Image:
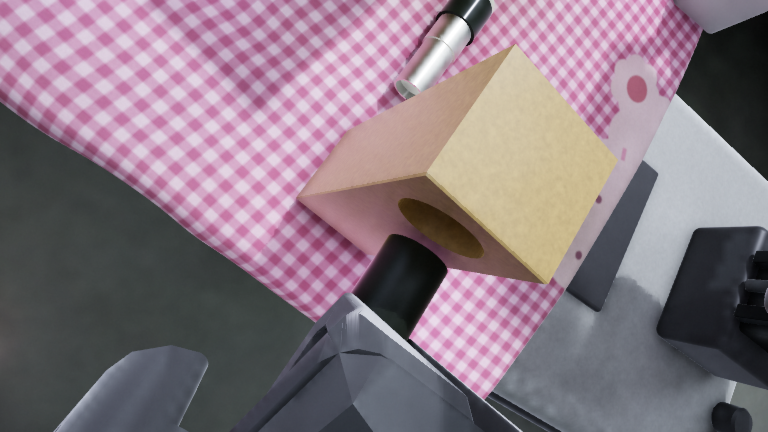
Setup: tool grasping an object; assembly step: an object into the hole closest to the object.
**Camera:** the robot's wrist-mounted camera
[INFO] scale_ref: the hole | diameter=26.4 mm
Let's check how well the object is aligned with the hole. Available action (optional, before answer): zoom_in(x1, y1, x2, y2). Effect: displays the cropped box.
zoom_in(350, 150, 510, 310)
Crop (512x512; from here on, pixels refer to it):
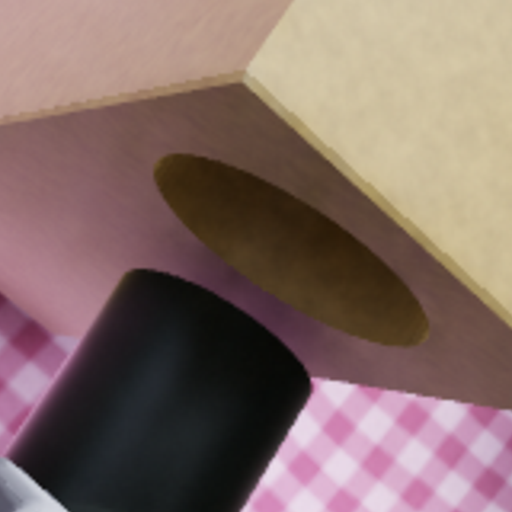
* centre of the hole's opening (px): (287, 253)
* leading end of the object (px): (215, 337)
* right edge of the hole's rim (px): (423, 342)
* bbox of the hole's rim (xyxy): [153, 153, 429, 346]
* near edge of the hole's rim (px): (317, 210)
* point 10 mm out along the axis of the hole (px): (222, 352)
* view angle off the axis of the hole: 73°
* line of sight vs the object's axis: 71°
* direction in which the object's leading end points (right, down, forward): [0.53, -0.77, 0.35]
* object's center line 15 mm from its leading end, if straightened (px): (128, 468)
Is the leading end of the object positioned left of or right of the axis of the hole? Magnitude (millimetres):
left, 1 mm
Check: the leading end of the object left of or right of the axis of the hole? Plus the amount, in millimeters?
left, 1 mm
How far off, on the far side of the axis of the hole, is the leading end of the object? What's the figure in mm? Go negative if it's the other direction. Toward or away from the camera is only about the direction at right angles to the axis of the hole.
+21
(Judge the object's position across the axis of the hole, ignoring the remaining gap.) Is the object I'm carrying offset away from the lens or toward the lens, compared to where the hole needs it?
It's offset away from the lens.
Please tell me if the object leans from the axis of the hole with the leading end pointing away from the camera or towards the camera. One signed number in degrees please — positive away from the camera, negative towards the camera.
+5
